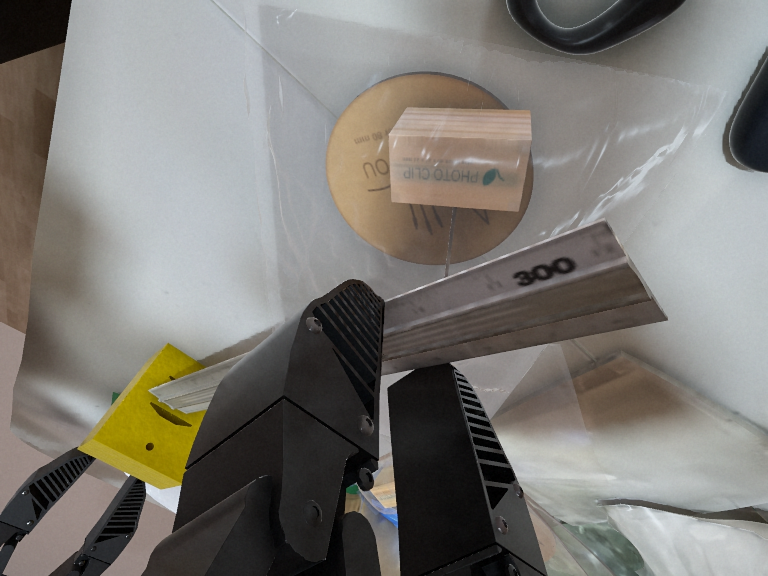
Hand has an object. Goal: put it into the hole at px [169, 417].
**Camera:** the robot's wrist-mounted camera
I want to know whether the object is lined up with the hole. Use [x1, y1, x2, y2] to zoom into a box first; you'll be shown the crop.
[120, 330, 240, 450]
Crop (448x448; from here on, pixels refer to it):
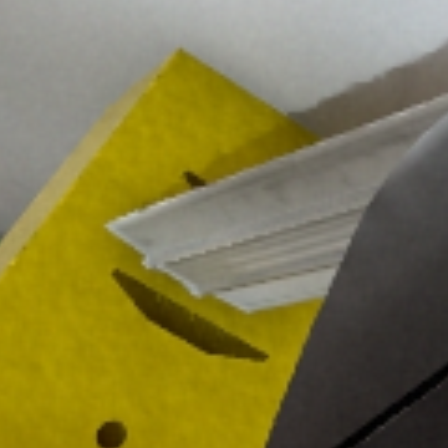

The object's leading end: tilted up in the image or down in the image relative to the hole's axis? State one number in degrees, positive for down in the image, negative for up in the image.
-5

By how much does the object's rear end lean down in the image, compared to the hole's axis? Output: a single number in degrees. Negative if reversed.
5
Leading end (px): (175, 273)
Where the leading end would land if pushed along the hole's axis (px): (171, 275)
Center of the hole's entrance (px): (185, 324)

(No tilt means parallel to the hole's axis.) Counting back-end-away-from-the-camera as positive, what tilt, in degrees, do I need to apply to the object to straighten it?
5 degrees

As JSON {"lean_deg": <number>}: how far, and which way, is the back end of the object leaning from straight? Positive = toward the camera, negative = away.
{"lean_deg": 5}
